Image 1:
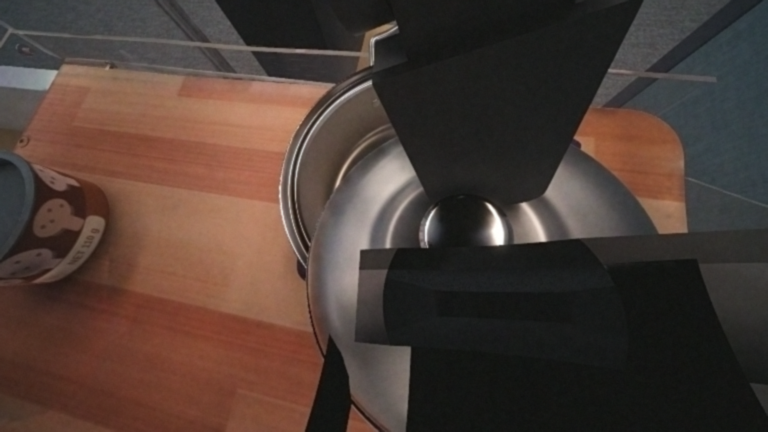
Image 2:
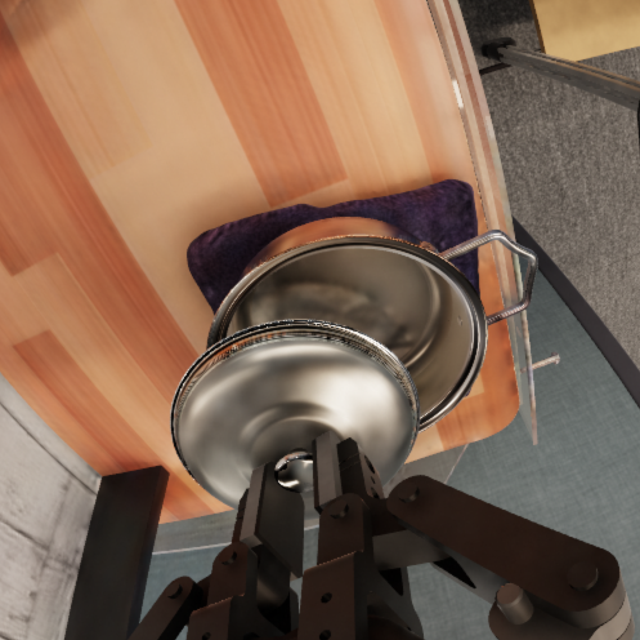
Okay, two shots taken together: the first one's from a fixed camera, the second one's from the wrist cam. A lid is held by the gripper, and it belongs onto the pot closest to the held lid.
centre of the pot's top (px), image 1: (416, 175)
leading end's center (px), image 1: (458, 256)
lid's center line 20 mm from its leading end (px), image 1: (463, 236)
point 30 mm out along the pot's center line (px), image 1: (421, 122)
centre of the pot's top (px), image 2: (349, 361)
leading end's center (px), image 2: (296, 433)
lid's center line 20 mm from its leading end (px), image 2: (300, 470)
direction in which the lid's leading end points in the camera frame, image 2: [-0.10, -0.37, 0.92]
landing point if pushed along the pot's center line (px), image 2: (295, 411)
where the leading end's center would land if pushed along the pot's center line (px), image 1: (451, 258)
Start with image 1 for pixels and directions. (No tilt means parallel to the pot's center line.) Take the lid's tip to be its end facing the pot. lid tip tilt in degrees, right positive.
8
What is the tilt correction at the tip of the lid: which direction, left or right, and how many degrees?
Left, 8°
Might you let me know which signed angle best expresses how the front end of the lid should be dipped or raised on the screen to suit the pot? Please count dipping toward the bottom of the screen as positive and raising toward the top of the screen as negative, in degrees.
-7°
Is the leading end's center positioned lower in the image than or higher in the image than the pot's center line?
lower
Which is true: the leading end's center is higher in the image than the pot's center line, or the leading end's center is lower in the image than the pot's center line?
lower
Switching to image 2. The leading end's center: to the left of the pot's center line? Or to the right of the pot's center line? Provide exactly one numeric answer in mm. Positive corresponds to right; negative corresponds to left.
-21.0
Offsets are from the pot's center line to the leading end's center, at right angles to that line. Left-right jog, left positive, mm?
-21.0 mm
